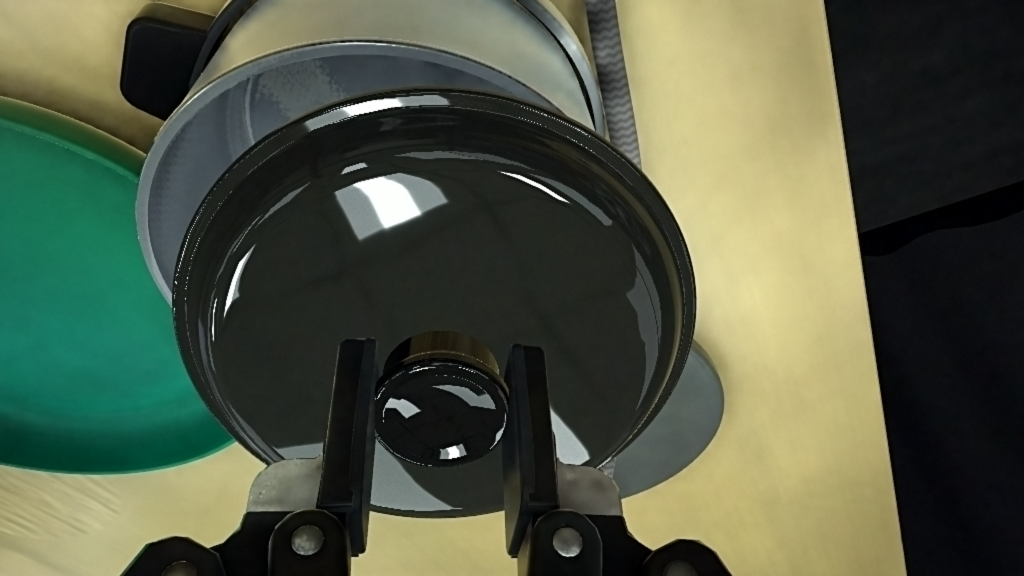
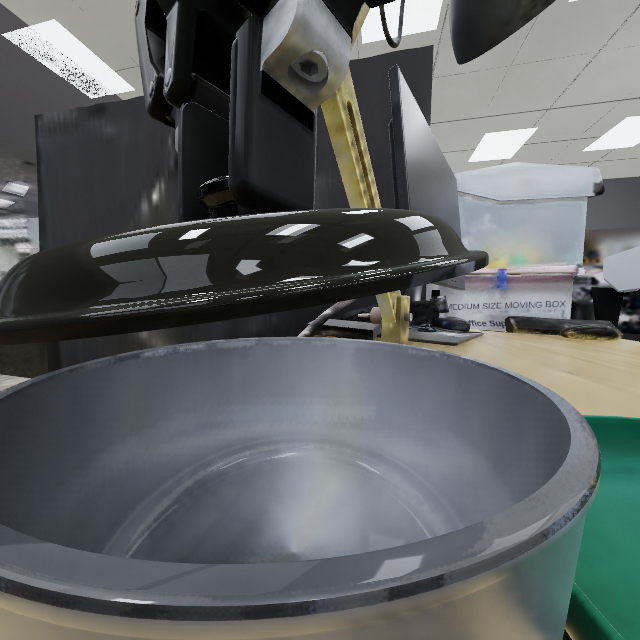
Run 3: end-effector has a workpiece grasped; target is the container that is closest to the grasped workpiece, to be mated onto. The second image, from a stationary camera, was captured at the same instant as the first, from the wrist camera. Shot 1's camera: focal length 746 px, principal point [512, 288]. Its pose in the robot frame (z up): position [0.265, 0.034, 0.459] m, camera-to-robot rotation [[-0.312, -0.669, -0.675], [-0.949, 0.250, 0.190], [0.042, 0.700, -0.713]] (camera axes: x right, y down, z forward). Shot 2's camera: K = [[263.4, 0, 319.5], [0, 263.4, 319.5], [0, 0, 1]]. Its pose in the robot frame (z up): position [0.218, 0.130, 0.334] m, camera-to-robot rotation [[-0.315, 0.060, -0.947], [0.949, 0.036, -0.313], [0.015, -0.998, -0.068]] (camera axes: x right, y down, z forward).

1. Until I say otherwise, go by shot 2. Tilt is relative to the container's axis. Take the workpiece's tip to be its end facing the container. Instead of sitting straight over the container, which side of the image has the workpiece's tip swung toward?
Right
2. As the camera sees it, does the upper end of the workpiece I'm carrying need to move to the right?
Yes
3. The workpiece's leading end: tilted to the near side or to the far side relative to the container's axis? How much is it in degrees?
7° to the far side
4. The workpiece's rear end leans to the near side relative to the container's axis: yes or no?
yes
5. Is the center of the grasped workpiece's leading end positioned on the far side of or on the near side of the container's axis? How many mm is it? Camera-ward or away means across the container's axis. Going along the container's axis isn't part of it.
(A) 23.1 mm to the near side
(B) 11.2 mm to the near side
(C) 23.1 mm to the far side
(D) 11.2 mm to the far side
D
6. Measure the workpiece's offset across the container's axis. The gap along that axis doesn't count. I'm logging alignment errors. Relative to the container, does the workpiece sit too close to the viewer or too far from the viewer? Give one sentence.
It sits too far from the viewer.
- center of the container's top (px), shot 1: [388, 266]
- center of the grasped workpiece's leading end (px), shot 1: [442, 337]
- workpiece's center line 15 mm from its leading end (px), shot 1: [441, 377]
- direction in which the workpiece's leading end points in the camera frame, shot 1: [-0.07, -0.54, 0.84]
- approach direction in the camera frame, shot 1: [-0.04, -0.70, 0.71]
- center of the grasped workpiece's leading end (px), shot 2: [265, 283]
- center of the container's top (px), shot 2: [295, 364]
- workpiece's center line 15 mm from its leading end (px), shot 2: [257, 235]
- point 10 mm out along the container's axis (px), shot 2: [295, 330]
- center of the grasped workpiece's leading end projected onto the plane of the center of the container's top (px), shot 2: [265, 357]
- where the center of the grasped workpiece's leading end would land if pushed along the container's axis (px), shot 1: [444, 268]
